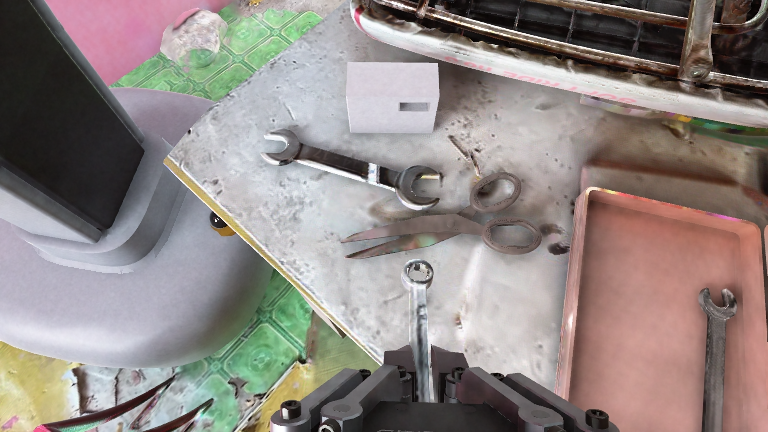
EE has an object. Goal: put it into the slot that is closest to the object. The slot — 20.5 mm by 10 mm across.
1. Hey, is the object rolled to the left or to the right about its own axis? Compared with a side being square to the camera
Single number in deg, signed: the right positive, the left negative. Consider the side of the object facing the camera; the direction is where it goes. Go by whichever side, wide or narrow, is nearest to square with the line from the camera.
4

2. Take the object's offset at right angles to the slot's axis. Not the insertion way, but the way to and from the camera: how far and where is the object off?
13.4 mm too close to the camera

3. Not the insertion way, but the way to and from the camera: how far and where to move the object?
13.4 mm farther from the camera

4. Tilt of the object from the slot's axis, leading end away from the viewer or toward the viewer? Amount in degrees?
away, 18 degrees

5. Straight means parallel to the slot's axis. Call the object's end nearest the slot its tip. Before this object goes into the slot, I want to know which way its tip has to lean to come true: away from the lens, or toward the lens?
Toward the lens

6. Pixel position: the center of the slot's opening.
(414, 107)

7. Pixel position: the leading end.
(417, 262)

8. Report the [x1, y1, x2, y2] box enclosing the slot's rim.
[399, 102, 429, 111]

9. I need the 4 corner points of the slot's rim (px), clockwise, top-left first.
(399, 102), (429, 102), (427, 111), (399, 111)

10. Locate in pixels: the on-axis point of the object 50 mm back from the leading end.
(420, 344)

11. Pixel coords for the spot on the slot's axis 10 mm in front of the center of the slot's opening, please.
(414, 118)

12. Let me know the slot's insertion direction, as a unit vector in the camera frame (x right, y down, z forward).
[0.01, -0.93, 0.38]

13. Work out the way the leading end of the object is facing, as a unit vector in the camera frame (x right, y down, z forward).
[0.01, -0.76, 0.65]

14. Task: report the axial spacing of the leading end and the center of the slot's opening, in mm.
118.1 mm

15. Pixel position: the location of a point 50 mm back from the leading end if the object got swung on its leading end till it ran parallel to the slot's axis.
(418, 352)

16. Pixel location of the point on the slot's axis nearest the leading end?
(417, 268)

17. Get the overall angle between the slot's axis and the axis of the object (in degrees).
18 degrees
